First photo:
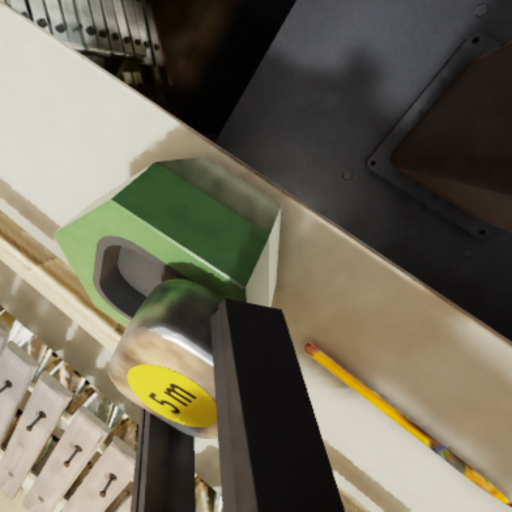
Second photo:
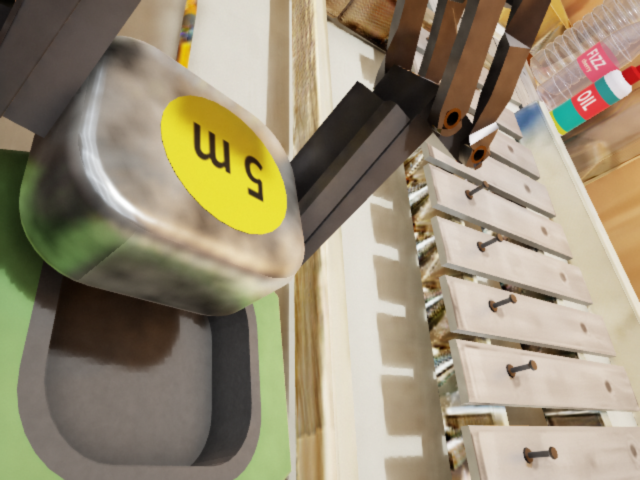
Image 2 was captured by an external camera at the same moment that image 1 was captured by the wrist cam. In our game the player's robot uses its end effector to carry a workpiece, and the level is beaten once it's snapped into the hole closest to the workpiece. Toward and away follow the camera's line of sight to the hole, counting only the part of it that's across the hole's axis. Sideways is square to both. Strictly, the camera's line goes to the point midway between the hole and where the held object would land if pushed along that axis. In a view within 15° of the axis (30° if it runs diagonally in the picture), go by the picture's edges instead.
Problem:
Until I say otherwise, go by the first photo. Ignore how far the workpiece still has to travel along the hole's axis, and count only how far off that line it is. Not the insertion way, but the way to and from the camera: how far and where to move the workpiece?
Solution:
18 mm farther from the camera
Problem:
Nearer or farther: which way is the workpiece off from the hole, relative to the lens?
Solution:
Nearer
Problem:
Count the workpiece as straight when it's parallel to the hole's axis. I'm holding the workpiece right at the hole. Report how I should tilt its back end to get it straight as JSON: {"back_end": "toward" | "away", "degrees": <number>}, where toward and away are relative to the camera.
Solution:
{"back_end": "away", "degrees": 10}
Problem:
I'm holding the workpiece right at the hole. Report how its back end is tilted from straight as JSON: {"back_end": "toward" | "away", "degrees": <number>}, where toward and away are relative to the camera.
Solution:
{"back_end": "toward", "degrees": 10}
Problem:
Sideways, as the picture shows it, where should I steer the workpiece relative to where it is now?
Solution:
Further left
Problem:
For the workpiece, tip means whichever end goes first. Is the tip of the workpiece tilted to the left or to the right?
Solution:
The tip is tilted to the left.
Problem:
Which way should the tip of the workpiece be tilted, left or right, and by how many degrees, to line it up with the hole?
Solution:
Right, 2 degrees
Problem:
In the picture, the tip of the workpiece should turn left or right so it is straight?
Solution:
right
